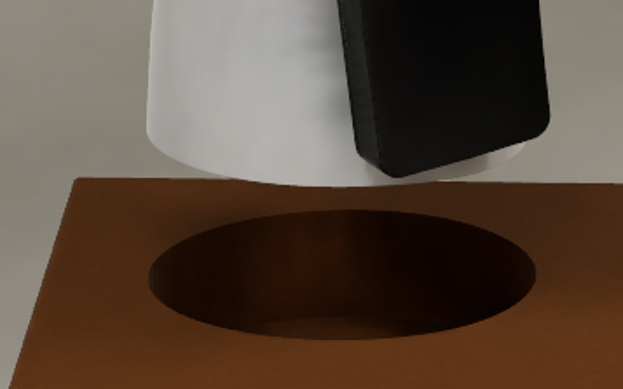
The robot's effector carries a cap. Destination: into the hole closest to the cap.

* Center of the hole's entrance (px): (340, 272)
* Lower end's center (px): (335, 131)
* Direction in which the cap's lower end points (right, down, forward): [-0.02, 0.94, 0.35]
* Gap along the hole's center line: 18.1 mm
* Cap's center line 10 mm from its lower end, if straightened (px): (335, 49)
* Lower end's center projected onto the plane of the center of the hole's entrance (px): (336, 278)
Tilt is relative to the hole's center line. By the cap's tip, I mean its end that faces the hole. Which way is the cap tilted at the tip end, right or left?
Left
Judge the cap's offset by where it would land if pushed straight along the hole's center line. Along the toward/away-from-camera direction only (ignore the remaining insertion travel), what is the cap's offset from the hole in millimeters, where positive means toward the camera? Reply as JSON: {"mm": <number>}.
{"mm": 2.3}
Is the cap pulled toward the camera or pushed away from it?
pulled
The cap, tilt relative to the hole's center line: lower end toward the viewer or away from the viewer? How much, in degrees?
0 degrees
